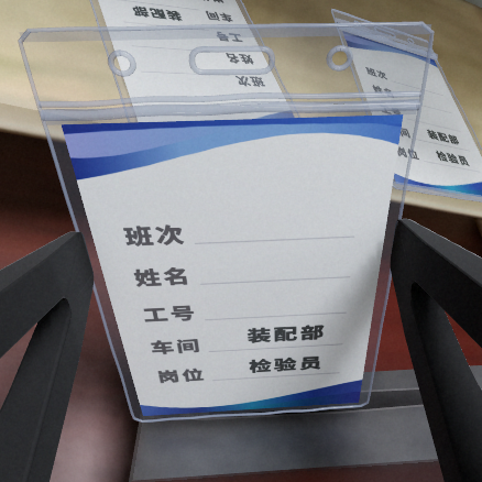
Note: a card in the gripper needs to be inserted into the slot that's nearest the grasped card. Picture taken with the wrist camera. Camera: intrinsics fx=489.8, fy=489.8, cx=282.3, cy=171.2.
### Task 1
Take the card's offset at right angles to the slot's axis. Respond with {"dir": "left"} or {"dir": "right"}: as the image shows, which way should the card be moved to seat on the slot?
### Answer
{"dir": "right"}

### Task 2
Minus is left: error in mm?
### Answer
-22.9 mm

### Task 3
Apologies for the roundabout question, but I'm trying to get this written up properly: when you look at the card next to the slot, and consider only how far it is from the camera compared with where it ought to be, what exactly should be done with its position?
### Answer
Move it farther from the camera

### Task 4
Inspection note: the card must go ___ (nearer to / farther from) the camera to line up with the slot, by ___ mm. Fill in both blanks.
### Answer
Farther from, 5.8 mm

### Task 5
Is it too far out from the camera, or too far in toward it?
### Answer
Too far in toward the camera, 5.8 mm.
